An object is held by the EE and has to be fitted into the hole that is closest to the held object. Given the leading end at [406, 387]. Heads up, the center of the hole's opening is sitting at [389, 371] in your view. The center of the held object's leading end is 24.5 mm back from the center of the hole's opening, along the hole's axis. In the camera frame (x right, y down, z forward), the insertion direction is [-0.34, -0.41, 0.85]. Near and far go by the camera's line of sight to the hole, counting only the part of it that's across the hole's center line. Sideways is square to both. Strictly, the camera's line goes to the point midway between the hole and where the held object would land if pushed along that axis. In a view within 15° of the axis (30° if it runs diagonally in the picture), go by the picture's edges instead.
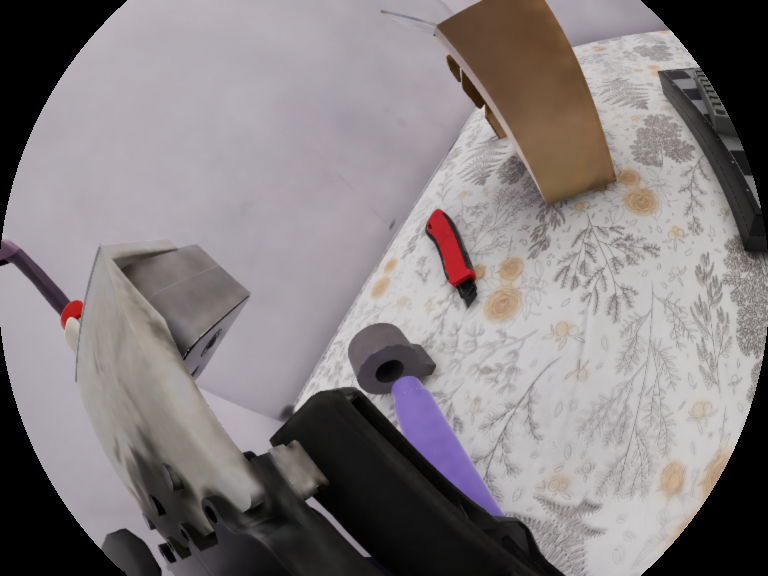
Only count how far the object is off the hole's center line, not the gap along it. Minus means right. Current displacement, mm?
-5.1 mm

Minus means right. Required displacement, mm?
5.1 mm

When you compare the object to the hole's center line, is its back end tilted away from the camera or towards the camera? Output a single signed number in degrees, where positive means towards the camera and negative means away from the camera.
10

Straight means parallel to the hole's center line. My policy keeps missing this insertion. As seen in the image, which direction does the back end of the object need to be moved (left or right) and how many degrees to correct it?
Right, 5 degrees

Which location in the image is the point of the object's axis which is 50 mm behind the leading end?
[426, 431]

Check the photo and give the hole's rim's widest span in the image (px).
30 px

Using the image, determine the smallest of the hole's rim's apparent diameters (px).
20 px

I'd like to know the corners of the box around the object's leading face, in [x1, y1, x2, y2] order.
[391, 375, 420, 398]

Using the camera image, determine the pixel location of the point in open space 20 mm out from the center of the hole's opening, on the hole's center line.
[398, 387]

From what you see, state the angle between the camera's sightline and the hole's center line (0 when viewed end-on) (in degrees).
48°

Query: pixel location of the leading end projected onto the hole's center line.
[400, 390]

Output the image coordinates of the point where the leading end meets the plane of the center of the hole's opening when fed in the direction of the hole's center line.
[394, 368]
